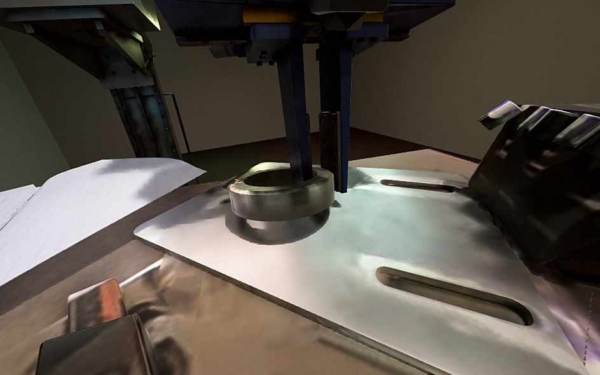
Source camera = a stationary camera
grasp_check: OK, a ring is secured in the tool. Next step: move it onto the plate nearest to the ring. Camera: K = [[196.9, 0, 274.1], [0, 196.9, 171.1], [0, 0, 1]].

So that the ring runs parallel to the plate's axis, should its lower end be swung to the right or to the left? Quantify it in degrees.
left, 2 deg
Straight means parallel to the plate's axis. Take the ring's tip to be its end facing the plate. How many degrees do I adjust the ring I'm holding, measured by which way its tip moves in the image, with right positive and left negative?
-2°
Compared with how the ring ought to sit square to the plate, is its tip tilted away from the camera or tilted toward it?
Toward it
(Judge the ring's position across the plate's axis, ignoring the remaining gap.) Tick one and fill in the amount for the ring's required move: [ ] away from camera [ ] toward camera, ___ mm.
Away from camera, 9 mm
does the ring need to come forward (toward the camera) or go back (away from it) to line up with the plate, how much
back, 9 mm
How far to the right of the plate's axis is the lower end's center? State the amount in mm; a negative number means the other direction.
-24
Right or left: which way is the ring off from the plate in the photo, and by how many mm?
Left, 24 mm
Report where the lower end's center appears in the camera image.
(282, 198)
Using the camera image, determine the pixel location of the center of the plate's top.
(316, 201)
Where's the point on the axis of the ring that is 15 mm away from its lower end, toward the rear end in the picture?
(280, 177)
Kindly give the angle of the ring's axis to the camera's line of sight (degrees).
71 deg
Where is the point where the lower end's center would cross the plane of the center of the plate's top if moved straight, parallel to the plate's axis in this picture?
(283, 209)
